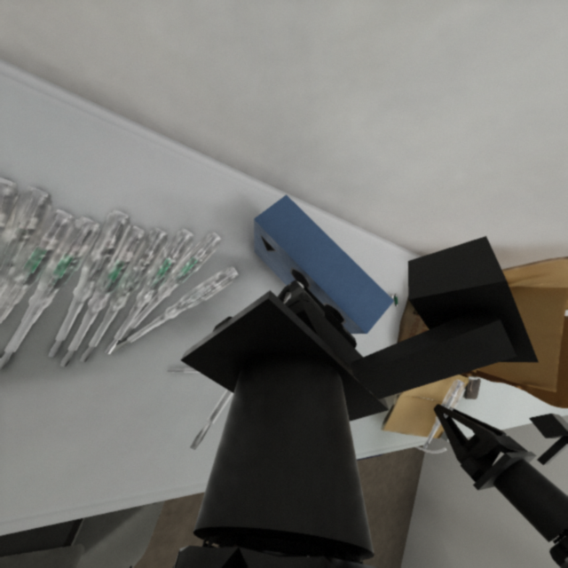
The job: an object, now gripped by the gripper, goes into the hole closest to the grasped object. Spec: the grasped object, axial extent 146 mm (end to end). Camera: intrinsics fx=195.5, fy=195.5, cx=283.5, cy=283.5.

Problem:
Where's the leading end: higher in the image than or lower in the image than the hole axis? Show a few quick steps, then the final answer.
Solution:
Leading end at (298, 285), hole at (300, 279)
Gap along the axis ≈ 5.5 mm
Pushed straight in, it lands at (302, 281)
Its miss has a component of 3.1 px toward the bottom of the picture
Scale that way ≈ 1.01 px/mm
Offset = 3.1 / 1.01 = 3.1 mm
=> lower
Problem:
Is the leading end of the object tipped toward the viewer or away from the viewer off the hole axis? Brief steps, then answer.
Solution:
If it were straight, the object would be seen about 71° from end-on
It's seen about 62° from end-on
Its back end leans 71 - 62 = 9° toward the viewer, so its leading end points away from the viewer
=> away
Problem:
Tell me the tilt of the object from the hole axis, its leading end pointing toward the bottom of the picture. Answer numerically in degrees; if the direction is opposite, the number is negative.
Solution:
-12
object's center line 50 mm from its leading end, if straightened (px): (261, 320)
